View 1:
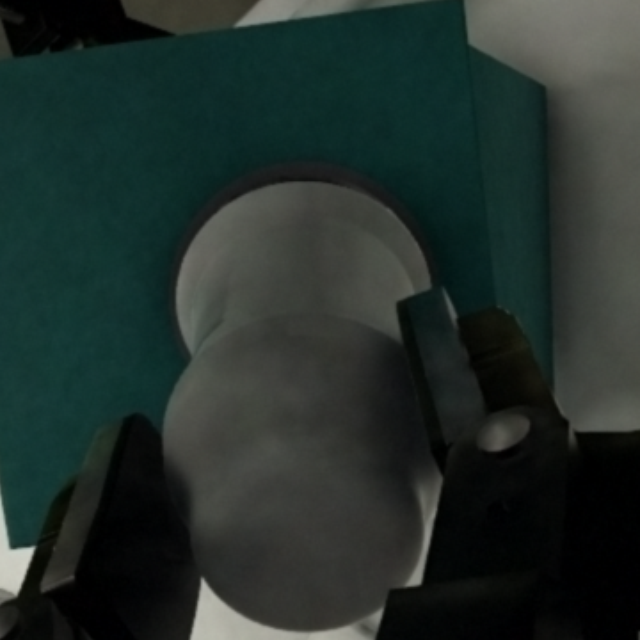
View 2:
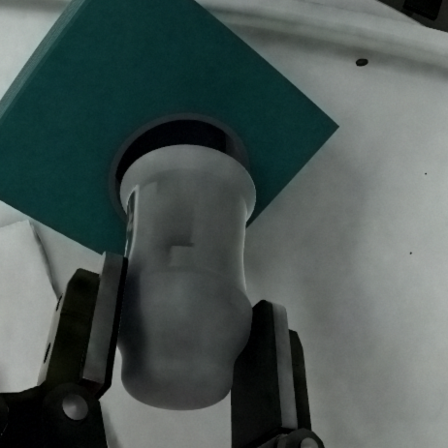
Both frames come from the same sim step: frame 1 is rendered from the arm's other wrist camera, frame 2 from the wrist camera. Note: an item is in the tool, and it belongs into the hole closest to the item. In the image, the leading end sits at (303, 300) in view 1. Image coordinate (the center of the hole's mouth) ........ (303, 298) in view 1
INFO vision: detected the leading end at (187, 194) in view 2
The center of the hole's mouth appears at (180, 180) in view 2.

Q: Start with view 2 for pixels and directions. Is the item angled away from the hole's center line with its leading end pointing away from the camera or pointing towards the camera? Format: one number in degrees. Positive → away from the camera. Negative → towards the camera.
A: -9
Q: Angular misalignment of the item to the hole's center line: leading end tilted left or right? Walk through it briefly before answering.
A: Leading end at (187, 194)
50 mm back along its center line: (179, 326)
If it were straight, that would be at (230, 293)
The difference has a component of 60.9 px left
At about 3.81 px/mm, that's 60.9 / 3.81 = 16.0 mm
Its tail end leans asin(16.0 / 50) = 19° that way, so its leading end points right
So: Right
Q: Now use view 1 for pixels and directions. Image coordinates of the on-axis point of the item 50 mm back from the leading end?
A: (306, 459)
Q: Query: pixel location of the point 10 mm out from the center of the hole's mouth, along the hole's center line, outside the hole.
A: (303, 302)
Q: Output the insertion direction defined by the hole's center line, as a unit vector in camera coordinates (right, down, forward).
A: [0.02, -0.13, 0.99]
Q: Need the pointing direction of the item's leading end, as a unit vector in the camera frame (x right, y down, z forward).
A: [0.00, -0.47, 0.88]
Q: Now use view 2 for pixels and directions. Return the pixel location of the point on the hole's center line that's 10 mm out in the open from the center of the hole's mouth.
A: (186, 194)
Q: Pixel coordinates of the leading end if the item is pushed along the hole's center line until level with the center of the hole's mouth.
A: (181, 180)
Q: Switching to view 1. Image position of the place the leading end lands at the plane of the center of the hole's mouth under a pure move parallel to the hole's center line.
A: (304, 296)
